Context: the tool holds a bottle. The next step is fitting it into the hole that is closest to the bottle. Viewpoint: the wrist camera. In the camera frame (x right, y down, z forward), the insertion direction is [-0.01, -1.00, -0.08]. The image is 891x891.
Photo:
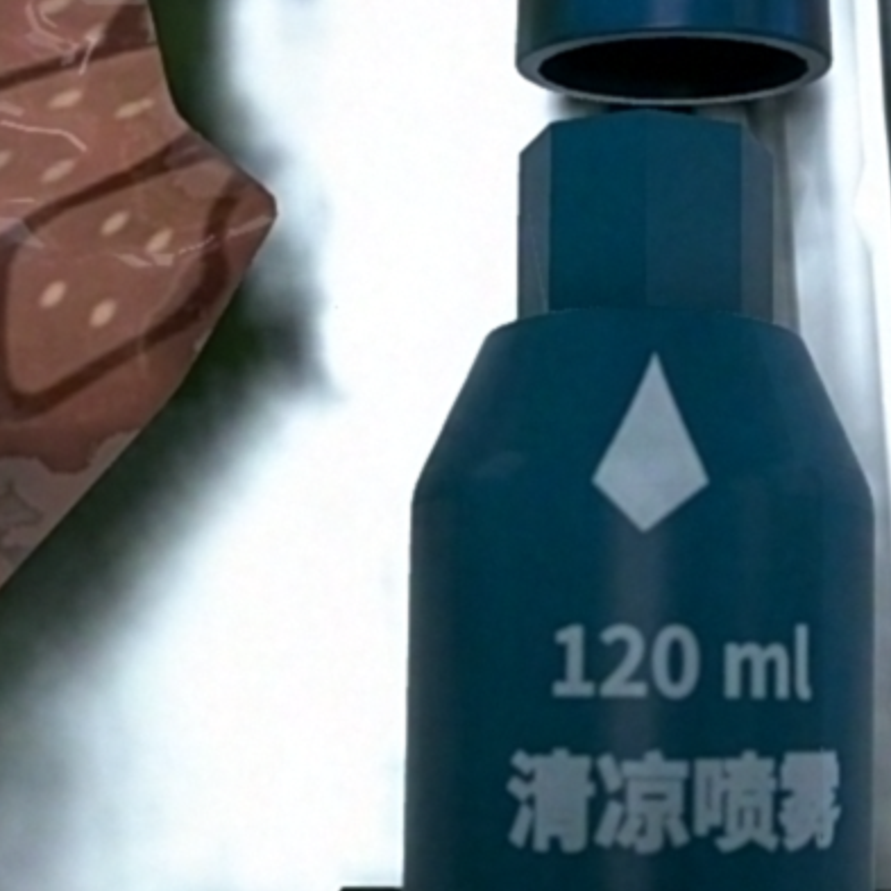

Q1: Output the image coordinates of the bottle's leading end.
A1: (645, 154)
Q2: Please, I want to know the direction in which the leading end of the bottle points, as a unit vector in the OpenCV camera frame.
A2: [0.01, -1.00, 0.07]
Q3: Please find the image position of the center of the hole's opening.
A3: (673, 70)
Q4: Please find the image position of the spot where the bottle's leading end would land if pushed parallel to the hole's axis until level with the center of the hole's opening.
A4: (645, 72)
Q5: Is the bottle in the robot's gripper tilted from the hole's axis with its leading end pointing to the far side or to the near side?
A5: Far side
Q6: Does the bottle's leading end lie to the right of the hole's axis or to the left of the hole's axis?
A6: Left
